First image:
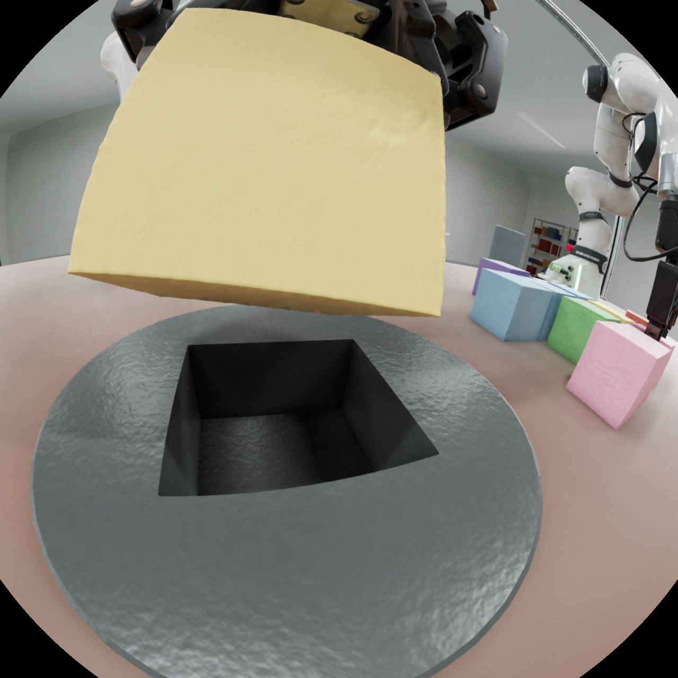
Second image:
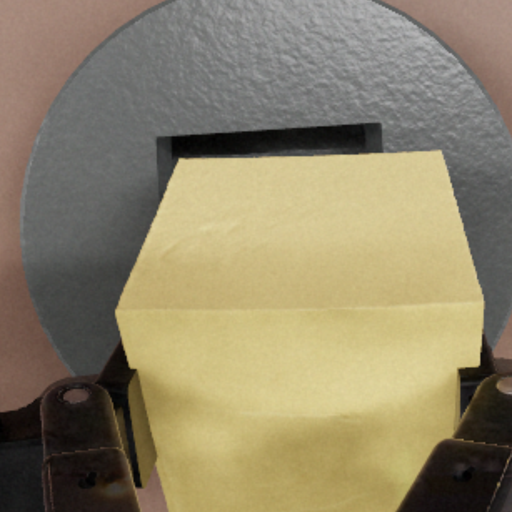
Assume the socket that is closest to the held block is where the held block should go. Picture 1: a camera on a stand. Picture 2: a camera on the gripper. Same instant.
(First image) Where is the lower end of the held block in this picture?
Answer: (251, 301)

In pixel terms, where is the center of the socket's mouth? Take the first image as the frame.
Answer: (286, 393)

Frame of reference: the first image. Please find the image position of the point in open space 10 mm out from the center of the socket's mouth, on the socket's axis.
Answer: (287, 363)

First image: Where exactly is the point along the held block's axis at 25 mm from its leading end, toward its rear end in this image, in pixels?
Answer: (266, 204)

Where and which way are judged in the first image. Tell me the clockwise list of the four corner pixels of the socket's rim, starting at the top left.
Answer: (188, 345), (353, 339), (441, 454), (157, 496)

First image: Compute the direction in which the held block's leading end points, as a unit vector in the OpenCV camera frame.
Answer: [-0.11, 0.99, 0.04]

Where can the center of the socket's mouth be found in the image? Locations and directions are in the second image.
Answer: (275, 239)

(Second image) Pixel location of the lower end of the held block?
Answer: (315, 261)

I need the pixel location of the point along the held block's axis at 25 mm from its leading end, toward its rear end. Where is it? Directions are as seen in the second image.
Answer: (311, 323)

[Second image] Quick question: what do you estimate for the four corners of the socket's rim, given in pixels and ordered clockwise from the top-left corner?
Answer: (154, 135), (381, 122), (393, 333), (172, 349)

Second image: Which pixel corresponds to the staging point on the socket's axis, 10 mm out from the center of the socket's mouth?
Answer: (276, 245)

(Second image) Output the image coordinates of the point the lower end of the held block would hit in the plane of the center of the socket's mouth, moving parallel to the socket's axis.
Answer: (308, 243)

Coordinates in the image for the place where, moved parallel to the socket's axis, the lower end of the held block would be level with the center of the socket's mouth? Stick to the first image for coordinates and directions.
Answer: (253, 391)

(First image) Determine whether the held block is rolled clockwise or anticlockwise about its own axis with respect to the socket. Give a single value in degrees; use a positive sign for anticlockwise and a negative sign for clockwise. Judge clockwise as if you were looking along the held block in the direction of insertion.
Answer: 0.0

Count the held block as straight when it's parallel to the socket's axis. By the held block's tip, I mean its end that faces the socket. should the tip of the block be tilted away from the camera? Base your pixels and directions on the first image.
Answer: yes

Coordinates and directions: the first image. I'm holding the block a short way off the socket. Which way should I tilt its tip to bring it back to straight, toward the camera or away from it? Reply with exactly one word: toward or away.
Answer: away

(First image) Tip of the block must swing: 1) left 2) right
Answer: 2

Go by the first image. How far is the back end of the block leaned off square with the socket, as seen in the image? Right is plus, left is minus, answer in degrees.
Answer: 4.7°
